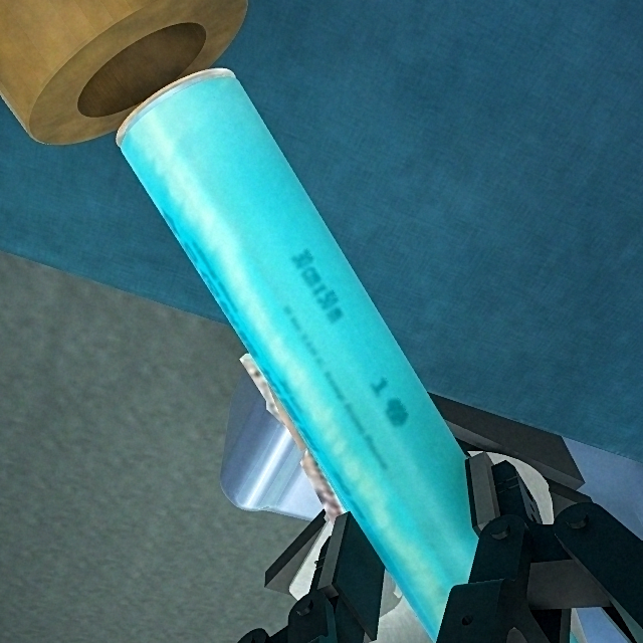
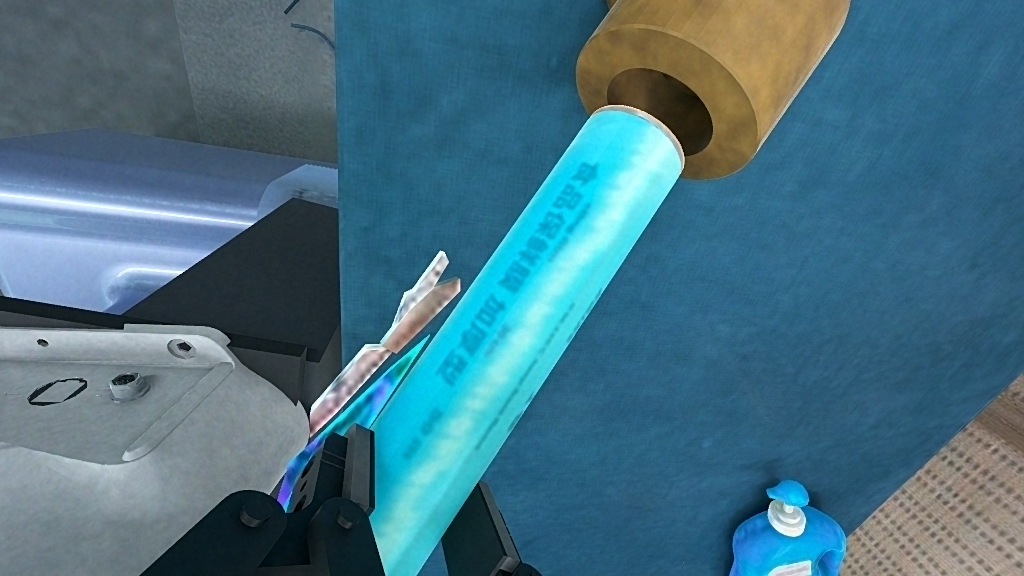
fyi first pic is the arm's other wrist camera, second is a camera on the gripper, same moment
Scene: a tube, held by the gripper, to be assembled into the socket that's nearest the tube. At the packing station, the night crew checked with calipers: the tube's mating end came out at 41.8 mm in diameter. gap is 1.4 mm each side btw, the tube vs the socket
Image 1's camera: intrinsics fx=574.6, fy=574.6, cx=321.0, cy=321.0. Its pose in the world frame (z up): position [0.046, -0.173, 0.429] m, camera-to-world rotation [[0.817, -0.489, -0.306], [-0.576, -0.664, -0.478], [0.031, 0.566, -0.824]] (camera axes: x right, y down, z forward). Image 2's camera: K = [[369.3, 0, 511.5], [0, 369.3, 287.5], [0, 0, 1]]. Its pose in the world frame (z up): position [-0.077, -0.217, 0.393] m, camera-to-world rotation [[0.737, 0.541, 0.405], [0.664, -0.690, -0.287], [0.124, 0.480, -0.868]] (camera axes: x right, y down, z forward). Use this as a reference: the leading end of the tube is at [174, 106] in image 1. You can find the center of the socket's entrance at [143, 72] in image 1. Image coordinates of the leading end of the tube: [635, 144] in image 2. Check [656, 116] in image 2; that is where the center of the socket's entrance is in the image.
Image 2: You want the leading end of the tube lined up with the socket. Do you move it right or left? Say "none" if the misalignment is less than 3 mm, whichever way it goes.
none
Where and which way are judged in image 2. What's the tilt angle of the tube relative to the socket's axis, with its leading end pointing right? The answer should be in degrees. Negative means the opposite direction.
-1
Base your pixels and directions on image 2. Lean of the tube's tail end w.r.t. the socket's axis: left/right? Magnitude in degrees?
Right, 1°
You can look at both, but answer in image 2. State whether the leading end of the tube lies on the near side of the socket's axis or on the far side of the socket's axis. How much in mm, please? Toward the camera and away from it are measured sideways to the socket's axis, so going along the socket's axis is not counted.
Far side, 3 mm
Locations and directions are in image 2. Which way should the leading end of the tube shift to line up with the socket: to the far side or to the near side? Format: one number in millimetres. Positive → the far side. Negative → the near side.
-3
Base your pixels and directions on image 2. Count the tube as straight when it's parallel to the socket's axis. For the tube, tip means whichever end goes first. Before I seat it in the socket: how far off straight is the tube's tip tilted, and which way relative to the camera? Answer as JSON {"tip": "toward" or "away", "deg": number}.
{"tip": "away", "deg": 4}
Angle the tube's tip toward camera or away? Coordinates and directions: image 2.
toward
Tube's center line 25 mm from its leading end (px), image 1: [218, 177]
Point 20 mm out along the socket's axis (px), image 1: [183, 131]
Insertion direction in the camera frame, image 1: [-0.55, -0.82, -0.16]
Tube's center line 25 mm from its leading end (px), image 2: [601, 194]
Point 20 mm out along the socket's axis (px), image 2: [626, 158]
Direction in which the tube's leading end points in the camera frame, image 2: [0.57, -0.82, 0.11]
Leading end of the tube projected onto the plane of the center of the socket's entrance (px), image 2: [652, 120]
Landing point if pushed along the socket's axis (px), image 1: [150, 71]
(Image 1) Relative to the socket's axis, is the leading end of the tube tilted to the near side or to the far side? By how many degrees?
Far side, 4°
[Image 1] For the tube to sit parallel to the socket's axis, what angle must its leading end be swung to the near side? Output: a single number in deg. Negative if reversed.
4
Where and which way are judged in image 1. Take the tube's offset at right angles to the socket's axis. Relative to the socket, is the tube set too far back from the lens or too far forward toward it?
Too far back from the lens, 2 mm.
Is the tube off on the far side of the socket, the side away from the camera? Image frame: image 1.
Yes
